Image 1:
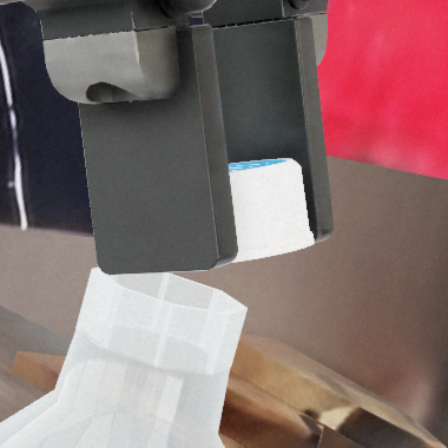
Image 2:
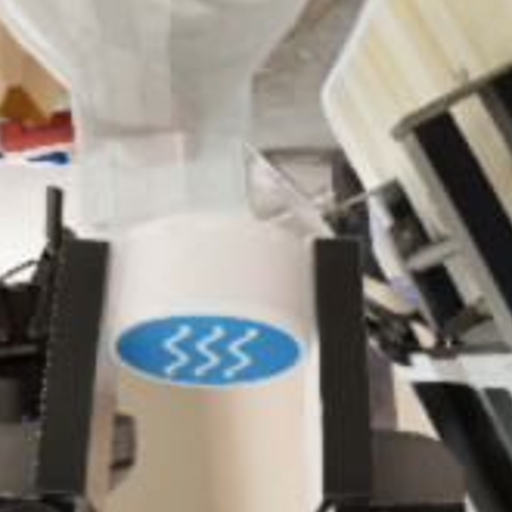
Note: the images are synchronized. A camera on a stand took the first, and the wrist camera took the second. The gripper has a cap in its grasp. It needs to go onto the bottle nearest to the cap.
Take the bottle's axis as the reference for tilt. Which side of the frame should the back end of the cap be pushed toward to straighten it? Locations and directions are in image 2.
Right
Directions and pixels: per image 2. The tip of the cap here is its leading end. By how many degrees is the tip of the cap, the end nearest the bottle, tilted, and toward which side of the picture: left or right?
7° to the right
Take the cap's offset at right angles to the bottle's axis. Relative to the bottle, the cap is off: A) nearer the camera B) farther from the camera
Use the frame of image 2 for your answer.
B
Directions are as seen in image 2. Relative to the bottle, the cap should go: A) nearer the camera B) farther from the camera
A
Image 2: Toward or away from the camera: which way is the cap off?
Away from the camera
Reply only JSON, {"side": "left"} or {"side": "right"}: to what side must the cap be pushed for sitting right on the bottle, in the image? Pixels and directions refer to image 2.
{"side": "left"}
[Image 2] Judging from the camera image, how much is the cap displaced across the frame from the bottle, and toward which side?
6 mm toward the right
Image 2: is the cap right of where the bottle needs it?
yes
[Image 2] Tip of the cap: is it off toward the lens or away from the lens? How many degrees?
Away from the lens, 23°
